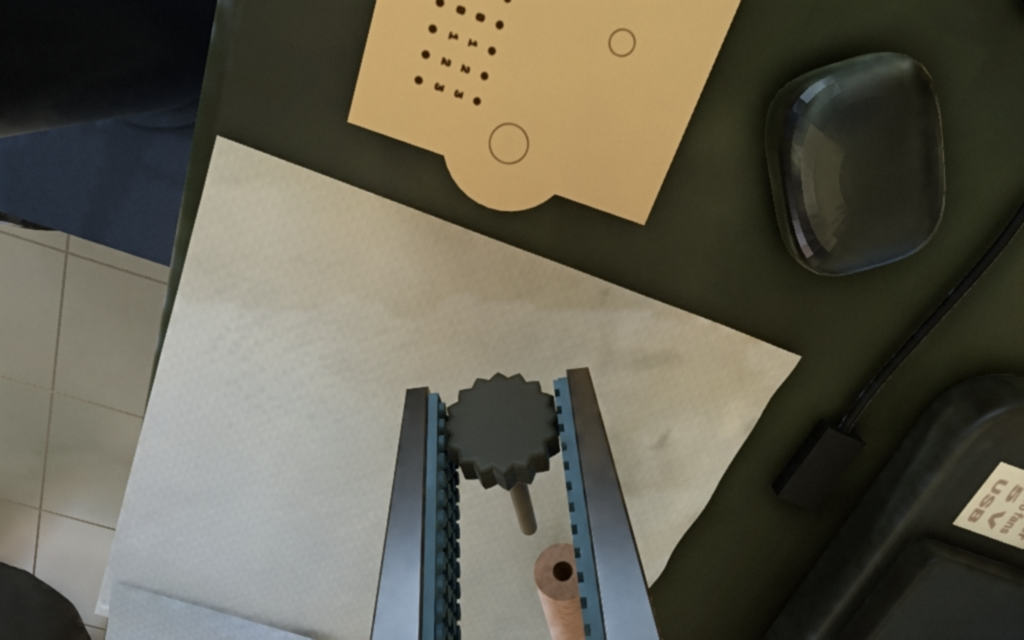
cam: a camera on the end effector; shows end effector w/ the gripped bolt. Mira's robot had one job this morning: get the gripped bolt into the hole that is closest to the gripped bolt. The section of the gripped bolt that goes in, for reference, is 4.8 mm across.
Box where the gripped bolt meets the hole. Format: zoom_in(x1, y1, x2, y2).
zoom_in(460, 450, 620, 610)
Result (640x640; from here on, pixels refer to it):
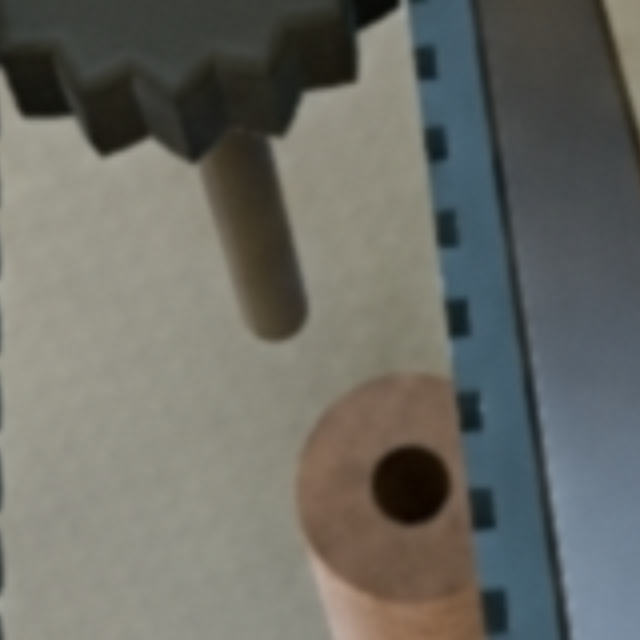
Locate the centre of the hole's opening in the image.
(410, 484)
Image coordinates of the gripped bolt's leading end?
(275, 311)
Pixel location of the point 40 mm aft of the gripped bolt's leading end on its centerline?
(207, 51)
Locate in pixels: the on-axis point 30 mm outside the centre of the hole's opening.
(377, 319)
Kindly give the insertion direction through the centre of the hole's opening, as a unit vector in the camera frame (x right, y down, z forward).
[0.13, 0.65, 0.75]
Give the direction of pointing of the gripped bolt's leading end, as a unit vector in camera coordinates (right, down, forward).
[0.12, 0.62, 0.78]
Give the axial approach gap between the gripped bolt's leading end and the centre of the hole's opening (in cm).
2.4 cm
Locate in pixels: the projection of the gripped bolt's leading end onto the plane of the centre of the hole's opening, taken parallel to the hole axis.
(311, 444)
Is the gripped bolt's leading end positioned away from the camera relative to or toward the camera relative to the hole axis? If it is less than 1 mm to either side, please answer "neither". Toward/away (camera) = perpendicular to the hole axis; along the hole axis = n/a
Away
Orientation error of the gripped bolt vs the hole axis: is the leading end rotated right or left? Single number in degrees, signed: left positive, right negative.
0.3
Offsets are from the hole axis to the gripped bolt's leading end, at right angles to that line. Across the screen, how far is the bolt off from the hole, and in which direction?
7 mm to the left
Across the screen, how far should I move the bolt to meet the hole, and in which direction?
7 mm to the right
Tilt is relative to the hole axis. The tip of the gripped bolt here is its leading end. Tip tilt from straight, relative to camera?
2.6° away from the camera.
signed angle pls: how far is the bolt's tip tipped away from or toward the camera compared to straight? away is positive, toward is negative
+2.6°
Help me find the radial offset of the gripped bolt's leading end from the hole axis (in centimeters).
0.8 cm
